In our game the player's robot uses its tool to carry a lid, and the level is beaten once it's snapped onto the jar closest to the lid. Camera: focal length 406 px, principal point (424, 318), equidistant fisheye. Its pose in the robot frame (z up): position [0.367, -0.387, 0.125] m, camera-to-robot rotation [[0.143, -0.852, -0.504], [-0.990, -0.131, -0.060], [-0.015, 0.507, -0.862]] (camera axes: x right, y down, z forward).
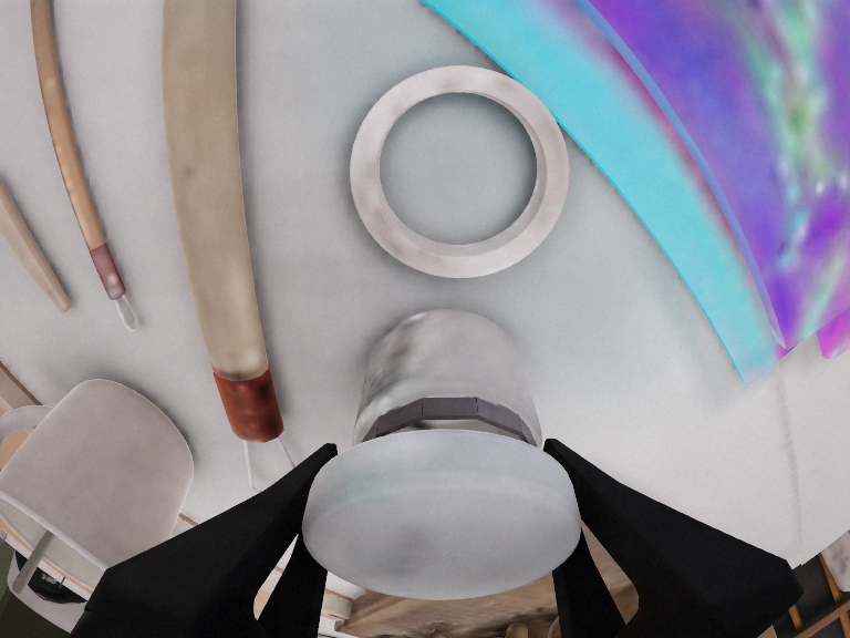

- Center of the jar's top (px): (448, 479)
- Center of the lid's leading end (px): (441, 517)
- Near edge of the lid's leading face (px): (438, 428)
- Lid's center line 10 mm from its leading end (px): (441, 555)
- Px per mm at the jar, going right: 3.4
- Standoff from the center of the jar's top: 23 mm
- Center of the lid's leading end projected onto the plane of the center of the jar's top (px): (440, 445)

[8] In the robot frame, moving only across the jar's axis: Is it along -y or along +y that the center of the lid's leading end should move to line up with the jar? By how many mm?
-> 5 mm -y

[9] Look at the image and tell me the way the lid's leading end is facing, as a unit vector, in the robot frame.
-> [0.01, 0.00, -1.00]

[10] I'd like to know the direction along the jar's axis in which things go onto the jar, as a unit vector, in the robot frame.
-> [0.00, 0.00, -1.00]

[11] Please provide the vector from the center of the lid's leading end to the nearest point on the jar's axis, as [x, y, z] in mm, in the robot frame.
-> [-14.5, -4.8, 0.0]

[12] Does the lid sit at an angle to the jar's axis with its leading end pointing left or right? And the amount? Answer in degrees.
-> 0 degrees

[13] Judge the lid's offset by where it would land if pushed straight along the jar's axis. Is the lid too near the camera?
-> Yes

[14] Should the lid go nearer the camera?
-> No

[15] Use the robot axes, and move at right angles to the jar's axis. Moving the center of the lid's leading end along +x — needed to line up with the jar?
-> No
